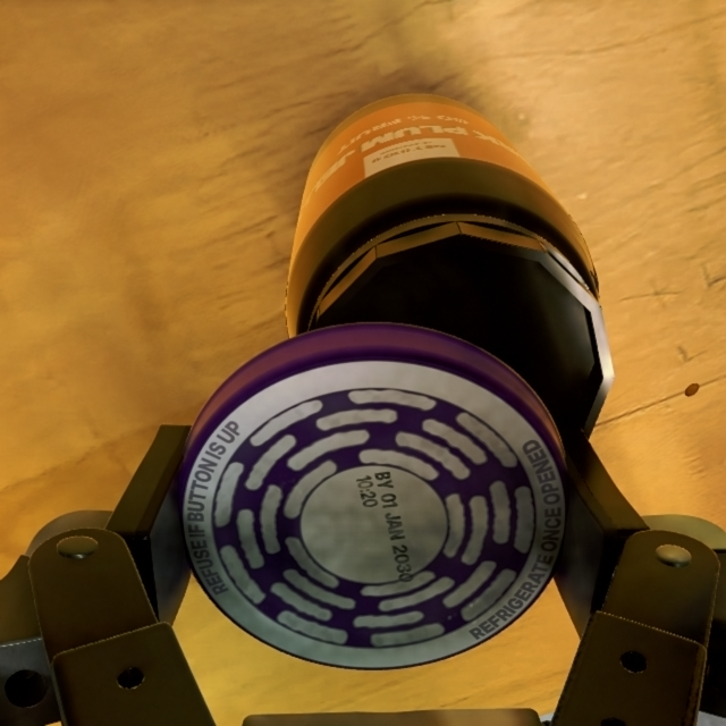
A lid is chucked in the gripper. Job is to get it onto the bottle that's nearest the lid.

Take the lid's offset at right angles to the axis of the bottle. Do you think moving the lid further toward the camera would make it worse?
No

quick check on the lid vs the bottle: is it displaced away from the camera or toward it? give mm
away from the camera, 8 mm

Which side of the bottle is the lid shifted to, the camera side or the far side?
The far side, 8 mm.

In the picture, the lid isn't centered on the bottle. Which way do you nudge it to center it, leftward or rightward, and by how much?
Rightward, 18 mm

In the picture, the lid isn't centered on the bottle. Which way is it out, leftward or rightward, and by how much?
Leftward, 18 mm
